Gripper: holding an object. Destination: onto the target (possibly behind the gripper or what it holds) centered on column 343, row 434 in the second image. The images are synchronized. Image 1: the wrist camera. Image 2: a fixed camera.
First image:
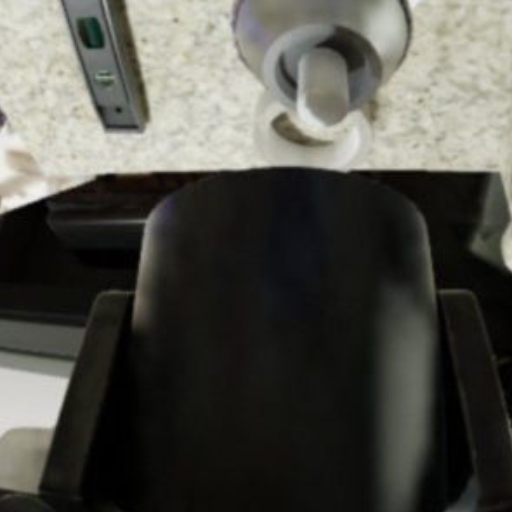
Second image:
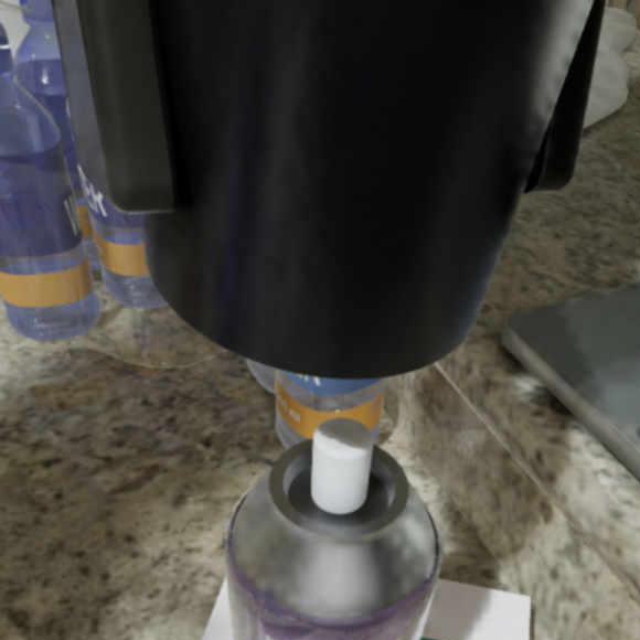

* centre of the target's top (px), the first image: (323, 111)
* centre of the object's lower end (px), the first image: (285, 247)
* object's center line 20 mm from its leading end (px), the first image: (285, 354)
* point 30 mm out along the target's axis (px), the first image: (322, 218)
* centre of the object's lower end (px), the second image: (319, 264)
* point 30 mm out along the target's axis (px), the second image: (355, 296)
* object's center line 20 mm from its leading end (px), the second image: (339, 129)
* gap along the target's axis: 36.5 mm
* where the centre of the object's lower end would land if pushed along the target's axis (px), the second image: (312, 442)
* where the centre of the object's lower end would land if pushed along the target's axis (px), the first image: (294, 111)
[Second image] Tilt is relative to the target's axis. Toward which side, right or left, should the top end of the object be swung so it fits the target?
left
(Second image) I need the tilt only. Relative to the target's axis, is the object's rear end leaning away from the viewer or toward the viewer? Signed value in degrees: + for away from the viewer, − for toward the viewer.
-4
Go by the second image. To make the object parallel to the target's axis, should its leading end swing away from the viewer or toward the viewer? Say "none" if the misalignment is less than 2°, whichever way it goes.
toward
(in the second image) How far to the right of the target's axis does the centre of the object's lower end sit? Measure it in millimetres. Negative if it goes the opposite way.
-6.0
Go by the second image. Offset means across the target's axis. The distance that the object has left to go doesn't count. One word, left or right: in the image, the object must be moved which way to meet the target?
right
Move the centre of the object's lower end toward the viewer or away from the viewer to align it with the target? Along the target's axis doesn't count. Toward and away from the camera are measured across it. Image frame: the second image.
away
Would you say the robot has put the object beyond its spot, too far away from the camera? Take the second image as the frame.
No
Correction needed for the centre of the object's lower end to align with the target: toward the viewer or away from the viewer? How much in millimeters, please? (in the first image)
toward, 0.4 mm
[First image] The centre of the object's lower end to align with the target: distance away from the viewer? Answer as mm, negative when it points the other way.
-0.4
